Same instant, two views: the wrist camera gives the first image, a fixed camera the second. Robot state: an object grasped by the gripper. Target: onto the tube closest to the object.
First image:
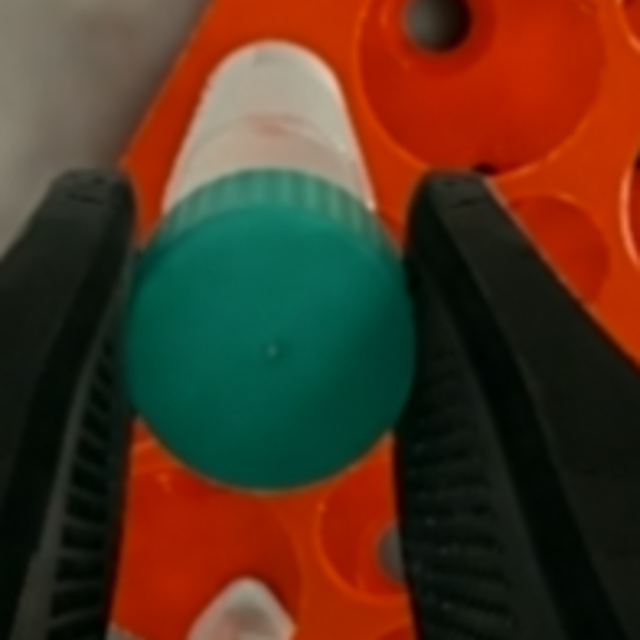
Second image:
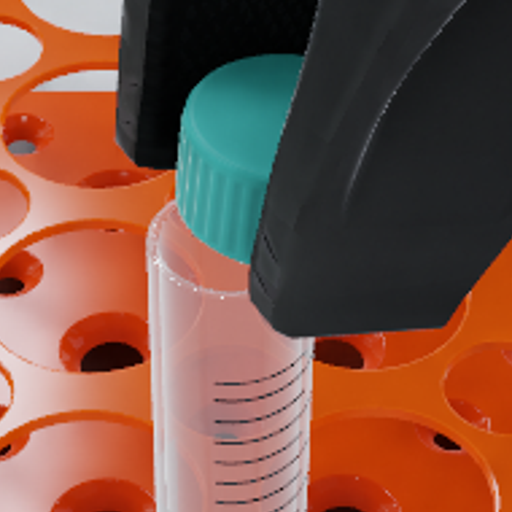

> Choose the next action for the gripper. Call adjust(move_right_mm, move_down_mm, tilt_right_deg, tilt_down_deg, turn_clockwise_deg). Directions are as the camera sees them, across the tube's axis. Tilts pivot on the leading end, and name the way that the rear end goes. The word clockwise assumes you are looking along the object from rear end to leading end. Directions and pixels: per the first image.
adjust(-0.1, -5.9, 0, -4, 0)
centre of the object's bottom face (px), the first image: x=269, y=302
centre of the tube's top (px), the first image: x=268, y=219
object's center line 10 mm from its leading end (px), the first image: x=268, y=350
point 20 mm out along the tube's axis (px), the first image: x=266, y=284
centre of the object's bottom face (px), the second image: x=284, y=200
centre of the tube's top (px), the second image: x=232, y=239
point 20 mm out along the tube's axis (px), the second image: x=234, y=79
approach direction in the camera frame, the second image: [-0.07, 0.75, 0.66]
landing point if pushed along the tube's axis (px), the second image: x=283, y=218
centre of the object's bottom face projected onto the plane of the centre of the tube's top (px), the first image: x=270, y=294
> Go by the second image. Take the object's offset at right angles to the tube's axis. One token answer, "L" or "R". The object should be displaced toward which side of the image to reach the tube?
L
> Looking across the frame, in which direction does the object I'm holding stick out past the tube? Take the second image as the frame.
To the right.
